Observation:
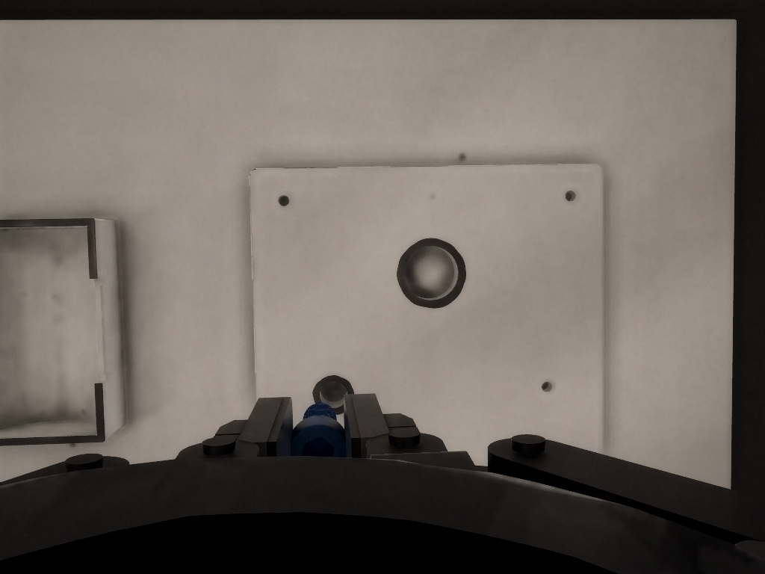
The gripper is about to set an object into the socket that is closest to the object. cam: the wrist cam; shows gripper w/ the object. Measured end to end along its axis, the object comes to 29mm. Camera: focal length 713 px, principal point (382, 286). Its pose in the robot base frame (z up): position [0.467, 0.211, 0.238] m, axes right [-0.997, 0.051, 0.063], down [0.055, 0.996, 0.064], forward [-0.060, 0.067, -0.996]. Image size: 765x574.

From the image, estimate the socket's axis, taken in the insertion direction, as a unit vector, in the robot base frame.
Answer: [0.00, 0.00, -1.00]
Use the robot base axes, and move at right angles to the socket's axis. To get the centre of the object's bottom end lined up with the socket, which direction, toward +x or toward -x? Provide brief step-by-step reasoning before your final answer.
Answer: Move to the right ≈ 3.0 mm, along [-1.00, 0.05, 0.00]
Move toward the bottom of the picture ≈ 5.1 mm, along [0.05, 1.00, 0.00]
x: 3.0 × -1.0 + 5.1 × 0.05 = -2.7 mm
=> -x
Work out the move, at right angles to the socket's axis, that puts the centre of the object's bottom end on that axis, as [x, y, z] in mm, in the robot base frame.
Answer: [-2.8, 5.3, 0.0]
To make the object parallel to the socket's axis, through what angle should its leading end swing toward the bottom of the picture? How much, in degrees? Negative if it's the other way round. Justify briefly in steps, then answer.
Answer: Leading end at (320, 419)
20 mm back along its center line: (319, 442)
If it were straight, that would be at (317, 442)
The difference has a component of 0.8 px toward the bottom of the picture
At about 4.55 px/mm, that's 0.8 / 4.55 = 0.2 mm
Its back end leans asin(0.2 / 20) = 1° that way, so its leading end points toward the top of the picture
=> 1
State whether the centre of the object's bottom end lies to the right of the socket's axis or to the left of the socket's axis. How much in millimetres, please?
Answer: left, 3.0 mm
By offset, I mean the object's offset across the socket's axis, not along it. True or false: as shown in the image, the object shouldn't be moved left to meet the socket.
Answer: True
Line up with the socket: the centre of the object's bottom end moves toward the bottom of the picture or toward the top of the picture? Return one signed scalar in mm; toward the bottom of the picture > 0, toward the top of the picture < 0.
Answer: 5.1
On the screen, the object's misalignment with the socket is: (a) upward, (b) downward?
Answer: (a) upward
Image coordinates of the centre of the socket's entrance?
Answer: (333, 395)
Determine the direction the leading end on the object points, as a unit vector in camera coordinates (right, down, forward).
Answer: [-0.08, -0.07, 0.99]
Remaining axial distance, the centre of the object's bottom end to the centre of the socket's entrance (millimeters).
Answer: Can't tell exactly when looking along the axis: probably 34 to 58 mm. A side view would help.
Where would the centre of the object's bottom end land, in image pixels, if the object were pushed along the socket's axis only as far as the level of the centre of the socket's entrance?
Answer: (323, 379)
